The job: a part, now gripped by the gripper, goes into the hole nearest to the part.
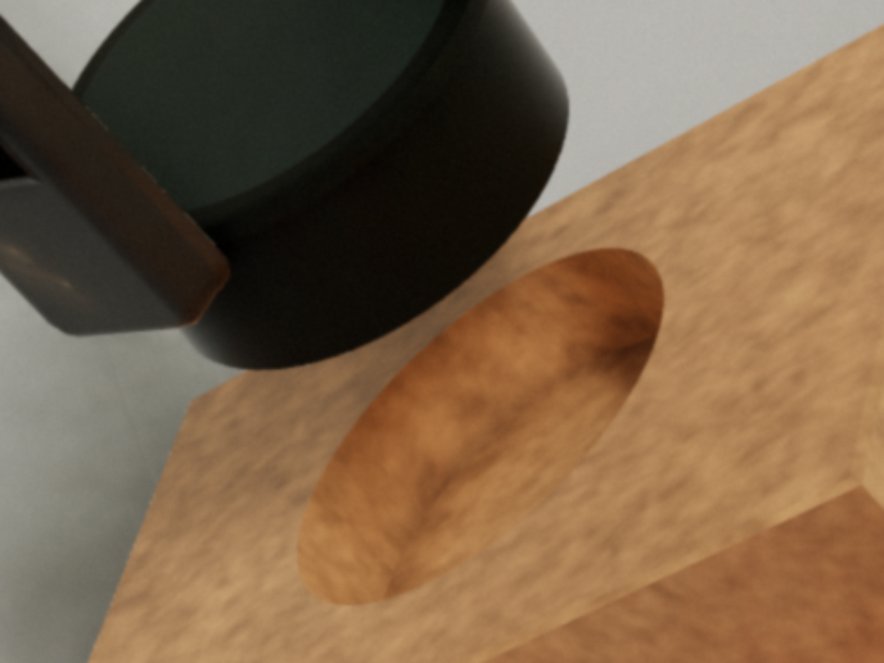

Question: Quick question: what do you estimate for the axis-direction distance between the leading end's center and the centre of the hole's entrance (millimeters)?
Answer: 19 mm
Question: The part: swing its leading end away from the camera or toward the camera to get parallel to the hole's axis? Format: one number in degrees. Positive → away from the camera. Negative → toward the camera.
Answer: -11.3
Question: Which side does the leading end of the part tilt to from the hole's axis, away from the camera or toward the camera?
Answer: away
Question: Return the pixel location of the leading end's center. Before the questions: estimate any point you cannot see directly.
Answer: (367, 199)
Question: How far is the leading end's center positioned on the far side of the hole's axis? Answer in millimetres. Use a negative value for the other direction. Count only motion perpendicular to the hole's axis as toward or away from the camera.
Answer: +13
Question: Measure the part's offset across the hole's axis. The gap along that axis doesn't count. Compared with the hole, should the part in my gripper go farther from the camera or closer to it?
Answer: It should go closer to the camera.
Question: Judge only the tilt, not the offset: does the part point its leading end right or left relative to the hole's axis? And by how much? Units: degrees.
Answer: left, 6.0°
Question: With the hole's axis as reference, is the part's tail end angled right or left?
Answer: right
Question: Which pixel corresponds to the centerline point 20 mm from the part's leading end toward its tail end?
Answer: (258, 51)
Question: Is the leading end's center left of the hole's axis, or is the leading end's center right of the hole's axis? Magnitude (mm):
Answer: right, 7 mm
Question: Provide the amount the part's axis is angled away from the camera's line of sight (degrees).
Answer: 58.1°
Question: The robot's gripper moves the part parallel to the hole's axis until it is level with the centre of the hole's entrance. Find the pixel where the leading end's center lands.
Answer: (493, 331)
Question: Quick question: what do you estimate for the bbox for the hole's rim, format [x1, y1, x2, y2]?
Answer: [297, 247, 664, 604]
